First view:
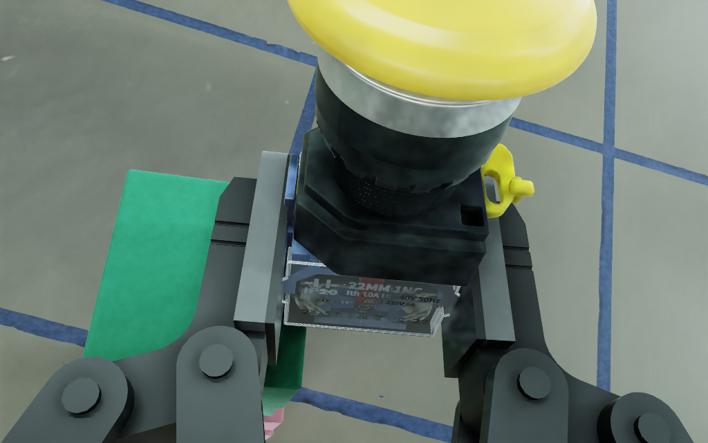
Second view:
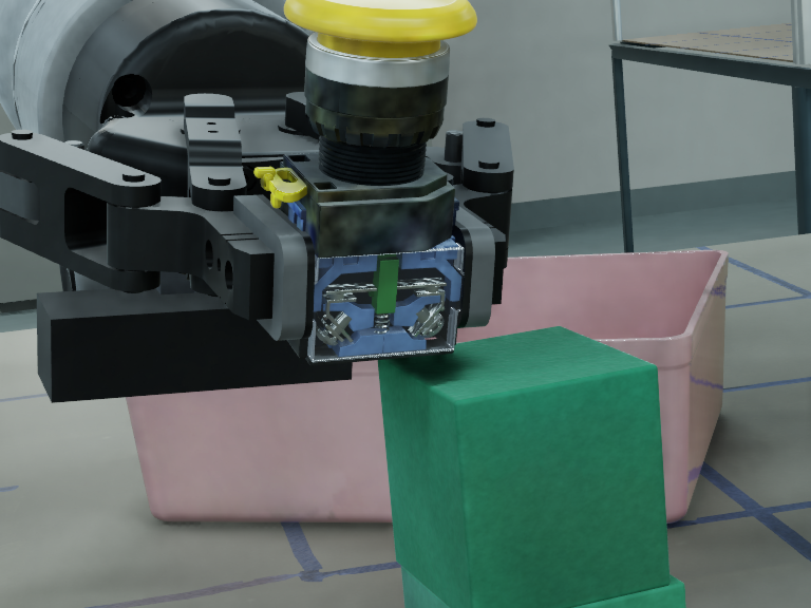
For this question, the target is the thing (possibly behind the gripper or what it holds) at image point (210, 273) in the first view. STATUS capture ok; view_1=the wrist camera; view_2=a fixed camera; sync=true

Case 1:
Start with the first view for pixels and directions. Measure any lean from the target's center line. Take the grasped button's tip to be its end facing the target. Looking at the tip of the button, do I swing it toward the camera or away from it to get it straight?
Away
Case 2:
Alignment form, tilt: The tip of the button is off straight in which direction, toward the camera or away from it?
The tip is off straight by 12° toward the camera.
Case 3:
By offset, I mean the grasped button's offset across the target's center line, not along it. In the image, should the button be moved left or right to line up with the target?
Left
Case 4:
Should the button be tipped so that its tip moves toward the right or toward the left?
Its tip should move toward the left.
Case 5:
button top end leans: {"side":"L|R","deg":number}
{"side":"L","deg":6}
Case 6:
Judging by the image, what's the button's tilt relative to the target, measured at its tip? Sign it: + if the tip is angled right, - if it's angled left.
6°
